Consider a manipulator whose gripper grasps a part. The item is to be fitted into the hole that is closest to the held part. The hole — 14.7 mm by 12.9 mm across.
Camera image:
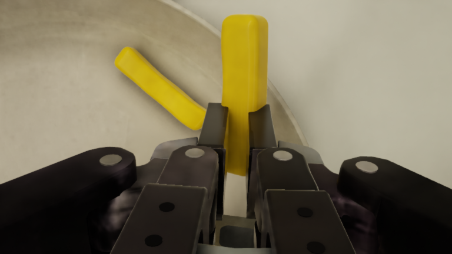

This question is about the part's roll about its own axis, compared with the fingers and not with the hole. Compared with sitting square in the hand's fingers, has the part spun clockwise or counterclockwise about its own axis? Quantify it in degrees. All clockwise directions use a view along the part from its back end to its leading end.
Clockwise, 25°

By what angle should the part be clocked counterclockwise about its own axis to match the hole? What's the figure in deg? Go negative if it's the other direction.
26

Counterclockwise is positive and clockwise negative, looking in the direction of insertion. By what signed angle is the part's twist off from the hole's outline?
-26°

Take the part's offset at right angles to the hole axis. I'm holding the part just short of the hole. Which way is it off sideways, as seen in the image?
Left.

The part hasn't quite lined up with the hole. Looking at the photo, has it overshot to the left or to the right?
It has overshot to the left.

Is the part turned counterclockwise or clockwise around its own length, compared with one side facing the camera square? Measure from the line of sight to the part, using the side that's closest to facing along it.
Clockwise

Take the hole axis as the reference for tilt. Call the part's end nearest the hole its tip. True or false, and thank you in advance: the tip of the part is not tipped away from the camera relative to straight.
True

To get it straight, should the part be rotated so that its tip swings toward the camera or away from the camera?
Away from the camera

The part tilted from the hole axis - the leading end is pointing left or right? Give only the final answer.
Right

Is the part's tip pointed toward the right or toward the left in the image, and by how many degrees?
Toward the right, 7°

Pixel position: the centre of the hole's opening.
(238, 237)

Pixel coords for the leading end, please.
(239, 172)

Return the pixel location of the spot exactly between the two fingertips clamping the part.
(238, 130)

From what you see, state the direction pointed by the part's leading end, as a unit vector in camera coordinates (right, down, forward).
[-0.02, 0.95, 0.31]

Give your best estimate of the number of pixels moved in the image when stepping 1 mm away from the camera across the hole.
1.7

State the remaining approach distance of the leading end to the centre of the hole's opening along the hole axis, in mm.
28.8 mm

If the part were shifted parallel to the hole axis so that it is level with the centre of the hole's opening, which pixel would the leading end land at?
(229, 236)

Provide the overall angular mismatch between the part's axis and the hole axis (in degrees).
9°
